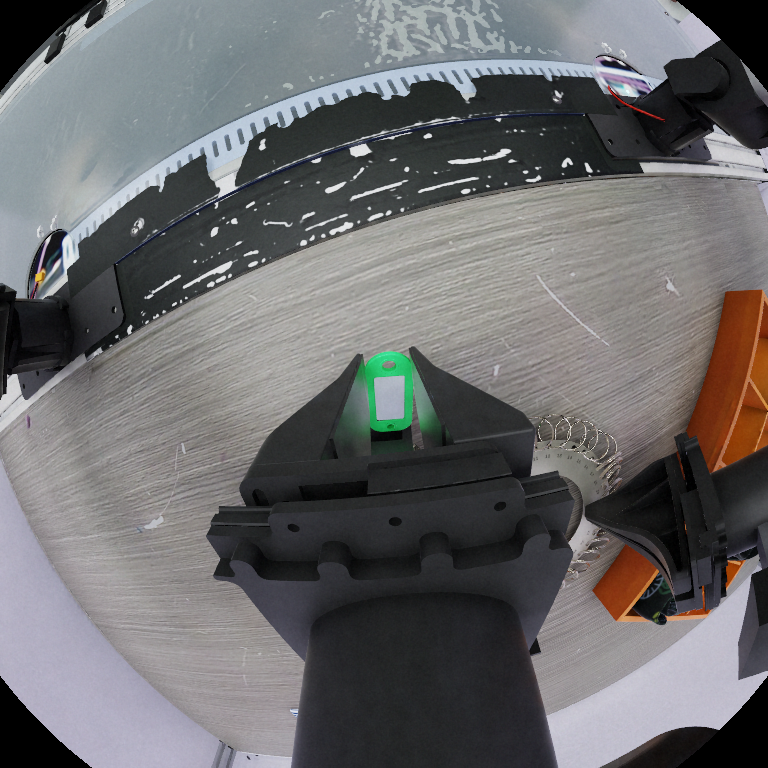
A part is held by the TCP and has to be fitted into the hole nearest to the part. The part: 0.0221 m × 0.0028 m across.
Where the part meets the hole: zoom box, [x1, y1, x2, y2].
[320, 330, 460, 470]
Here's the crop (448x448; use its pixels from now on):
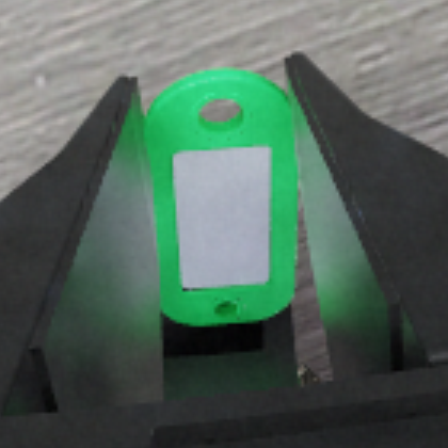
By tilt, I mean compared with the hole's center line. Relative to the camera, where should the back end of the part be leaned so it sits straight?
Toward the camera
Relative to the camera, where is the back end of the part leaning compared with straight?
Away from the camera
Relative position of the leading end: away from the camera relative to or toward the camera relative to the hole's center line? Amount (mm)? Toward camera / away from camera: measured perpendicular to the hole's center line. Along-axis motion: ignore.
toward, 0.3 mm
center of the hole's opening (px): [186, 339]
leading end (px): [226, 319]
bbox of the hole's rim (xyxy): [107, 320, 265, 357]
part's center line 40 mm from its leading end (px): [220, 129]
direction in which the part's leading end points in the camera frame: [0.03, 0.75, 0.66]
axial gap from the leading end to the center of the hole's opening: 5.2 mm
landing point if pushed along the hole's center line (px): [226, 339]
